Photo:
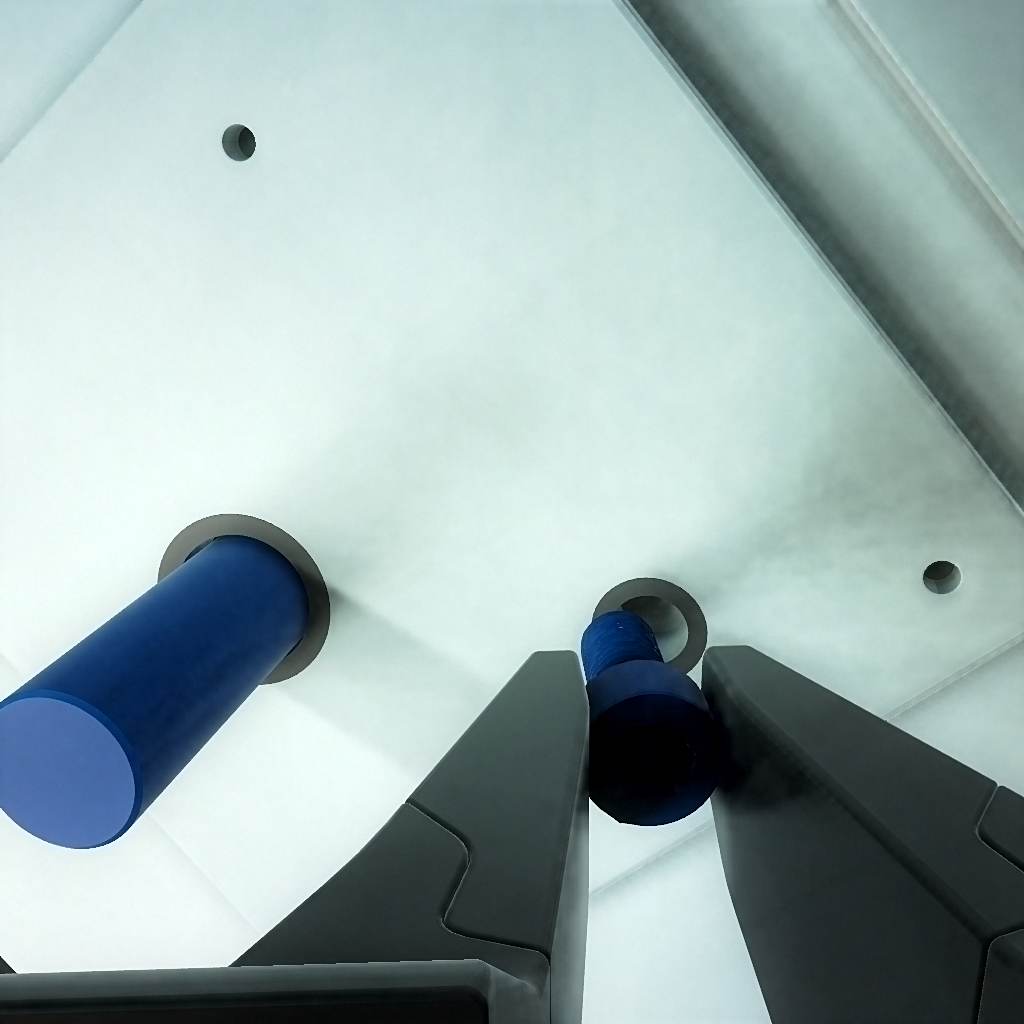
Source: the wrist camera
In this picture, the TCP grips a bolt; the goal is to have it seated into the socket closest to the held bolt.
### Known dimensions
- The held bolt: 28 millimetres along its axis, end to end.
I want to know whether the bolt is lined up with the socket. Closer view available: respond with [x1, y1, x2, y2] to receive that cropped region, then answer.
[480, 530, 750, 800]
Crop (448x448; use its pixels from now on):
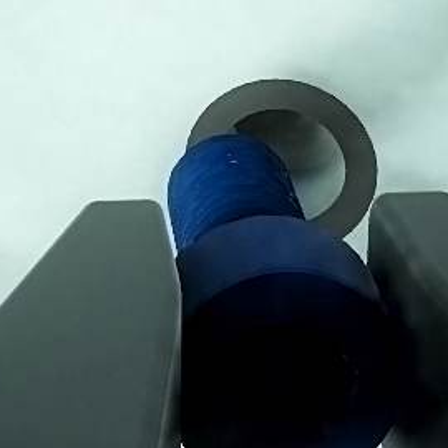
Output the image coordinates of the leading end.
(227, 188)
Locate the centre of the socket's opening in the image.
(280, 169)
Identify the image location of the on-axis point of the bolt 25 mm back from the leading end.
(276, 356)
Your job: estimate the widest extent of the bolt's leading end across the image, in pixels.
124 px
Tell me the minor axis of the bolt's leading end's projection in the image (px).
115 px
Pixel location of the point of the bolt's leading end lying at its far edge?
(214, 246)
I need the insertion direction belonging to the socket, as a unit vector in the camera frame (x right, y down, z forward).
[0.20, -0.31, 0.93]
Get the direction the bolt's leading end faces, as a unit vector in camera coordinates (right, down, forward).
[-0.02, -0.25, 0.97]
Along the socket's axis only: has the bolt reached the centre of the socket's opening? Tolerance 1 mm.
No
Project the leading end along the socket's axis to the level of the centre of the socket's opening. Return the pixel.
(237, 154)
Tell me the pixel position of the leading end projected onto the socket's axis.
(272, 204)
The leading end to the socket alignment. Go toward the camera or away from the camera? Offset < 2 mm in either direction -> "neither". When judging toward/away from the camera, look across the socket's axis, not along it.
neither
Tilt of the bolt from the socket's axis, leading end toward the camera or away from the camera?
Away
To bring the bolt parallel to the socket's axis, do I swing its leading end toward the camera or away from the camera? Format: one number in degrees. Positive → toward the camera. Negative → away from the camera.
6.6
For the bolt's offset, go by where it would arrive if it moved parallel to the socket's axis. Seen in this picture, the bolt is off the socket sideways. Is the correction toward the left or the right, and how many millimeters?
Toward the right, 3 mm
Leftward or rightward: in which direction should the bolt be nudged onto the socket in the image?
Rightward
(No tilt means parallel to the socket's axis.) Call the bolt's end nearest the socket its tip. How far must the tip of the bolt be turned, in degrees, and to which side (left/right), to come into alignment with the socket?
11.5 degrees, right
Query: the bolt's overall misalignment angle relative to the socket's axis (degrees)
13.2 deg
